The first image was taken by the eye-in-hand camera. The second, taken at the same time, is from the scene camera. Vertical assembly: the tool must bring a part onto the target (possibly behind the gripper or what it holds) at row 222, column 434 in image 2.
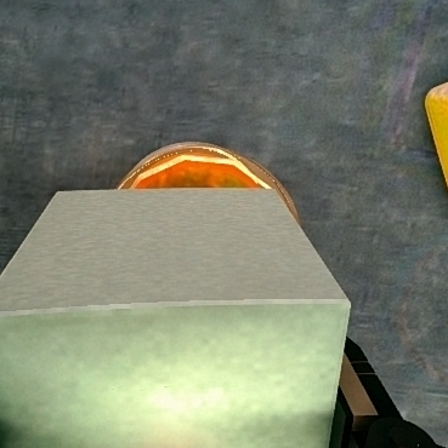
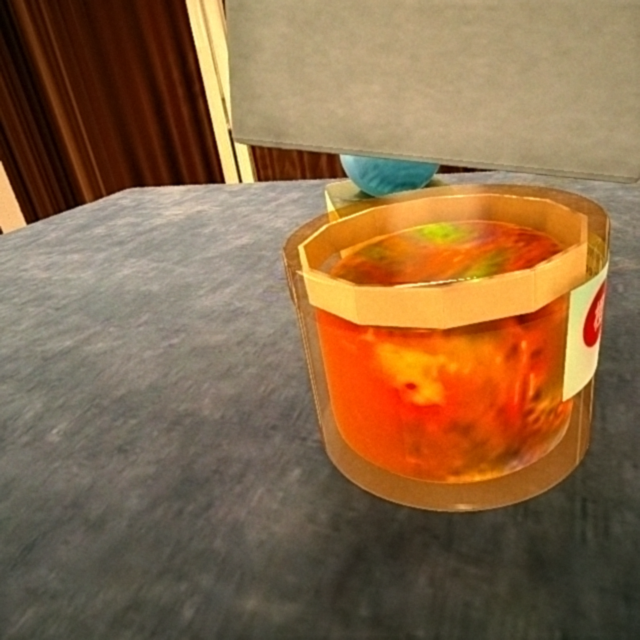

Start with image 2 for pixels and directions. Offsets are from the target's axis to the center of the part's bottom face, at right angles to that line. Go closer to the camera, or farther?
Farther.
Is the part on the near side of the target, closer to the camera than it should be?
Yes
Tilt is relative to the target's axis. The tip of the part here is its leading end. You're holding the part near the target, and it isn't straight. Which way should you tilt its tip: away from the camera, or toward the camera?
toward
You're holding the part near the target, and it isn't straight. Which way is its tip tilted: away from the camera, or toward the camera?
away
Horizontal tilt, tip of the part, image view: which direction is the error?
Left
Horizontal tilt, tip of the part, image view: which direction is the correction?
Right
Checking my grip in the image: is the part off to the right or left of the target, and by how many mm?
Right, 2.3 mm
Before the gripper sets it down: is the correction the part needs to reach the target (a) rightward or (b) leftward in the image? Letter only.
b
